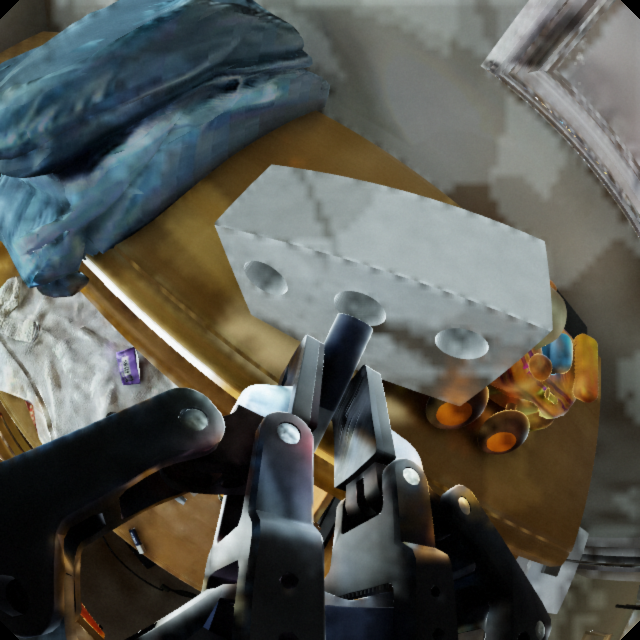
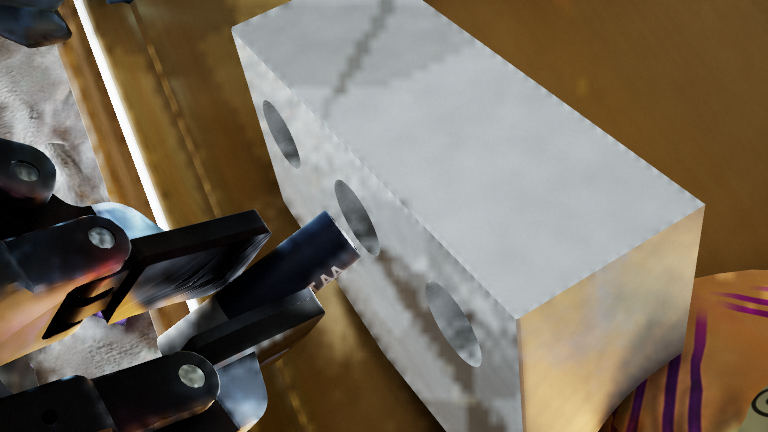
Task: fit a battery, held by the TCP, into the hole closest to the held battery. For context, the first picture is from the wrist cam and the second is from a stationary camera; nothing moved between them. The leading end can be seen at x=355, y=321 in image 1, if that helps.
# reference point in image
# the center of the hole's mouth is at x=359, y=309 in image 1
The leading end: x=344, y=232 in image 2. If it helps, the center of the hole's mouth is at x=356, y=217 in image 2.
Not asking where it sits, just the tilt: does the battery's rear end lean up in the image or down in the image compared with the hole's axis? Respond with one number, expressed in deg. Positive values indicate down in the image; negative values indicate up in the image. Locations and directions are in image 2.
9
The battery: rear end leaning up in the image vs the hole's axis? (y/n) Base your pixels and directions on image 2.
No
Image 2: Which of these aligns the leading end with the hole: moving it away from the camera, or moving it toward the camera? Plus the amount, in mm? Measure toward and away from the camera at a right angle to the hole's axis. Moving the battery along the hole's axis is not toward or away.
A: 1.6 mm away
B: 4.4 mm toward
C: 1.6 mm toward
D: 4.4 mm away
C
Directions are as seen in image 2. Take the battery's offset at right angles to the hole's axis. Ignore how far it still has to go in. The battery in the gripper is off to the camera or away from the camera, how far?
Away from the camera, 1.6 mm.
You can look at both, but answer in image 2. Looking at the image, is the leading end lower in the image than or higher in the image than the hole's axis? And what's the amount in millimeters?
1.7 mm lower
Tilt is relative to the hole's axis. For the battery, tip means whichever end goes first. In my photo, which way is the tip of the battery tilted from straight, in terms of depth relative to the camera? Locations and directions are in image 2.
Toward the camera
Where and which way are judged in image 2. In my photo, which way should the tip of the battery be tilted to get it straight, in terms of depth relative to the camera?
Away from the camera
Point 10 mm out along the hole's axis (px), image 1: x=349, y=332
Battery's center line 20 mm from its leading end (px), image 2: x=276, y=285
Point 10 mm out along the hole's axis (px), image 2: x=319, y=237
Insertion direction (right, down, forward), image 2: [0.84, -0.46, 0.29]
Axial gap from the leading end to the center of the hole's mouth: 3.8 mm
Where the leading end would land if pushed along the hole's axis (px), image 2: x=358, y=225
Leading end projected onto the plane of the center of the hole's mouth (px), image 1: x=359, y=313
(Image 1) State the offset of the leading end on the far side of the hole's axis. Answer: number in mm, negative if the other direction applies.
2.3
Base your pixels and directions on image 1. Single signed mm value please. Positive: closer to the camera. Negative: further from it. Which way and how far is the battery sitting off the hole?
-2.3
